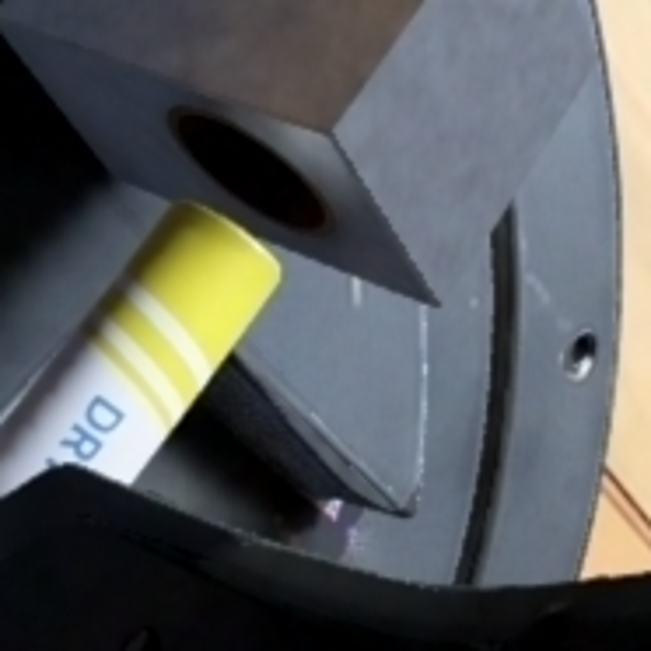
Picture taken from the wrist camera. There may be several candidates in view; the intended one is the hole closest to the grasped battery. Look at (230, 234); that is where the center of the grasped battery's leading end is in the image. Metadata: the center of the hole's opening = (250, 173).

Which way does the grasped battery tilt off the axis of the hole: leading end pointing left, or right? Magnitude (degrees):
Left, 1 deg

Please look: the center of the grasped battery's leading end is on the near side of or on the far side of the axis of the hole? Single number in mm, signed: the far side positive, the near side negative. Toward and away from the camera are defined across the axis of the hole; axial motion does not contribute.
-3.0

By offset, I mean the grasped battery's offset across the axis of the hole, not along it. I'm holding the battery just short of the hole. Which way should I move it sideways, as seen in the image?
Left.

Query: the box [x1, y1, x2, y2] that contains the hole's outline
[177, 114, 325, 229]

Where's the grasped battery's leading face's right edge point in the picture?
(284, 273)

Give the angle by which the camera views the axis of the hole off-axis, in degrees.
72 deg

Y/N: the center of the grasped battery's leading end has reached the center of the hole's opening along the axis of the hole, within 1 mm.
No

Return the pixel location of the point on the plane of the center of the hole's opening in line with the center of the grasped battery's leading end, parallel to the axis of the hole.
(272, 178)

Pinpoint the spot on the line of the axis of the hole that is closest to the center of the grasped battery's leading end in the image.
(208, 228)

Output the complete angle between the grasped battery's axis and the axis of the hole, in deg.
3 deg
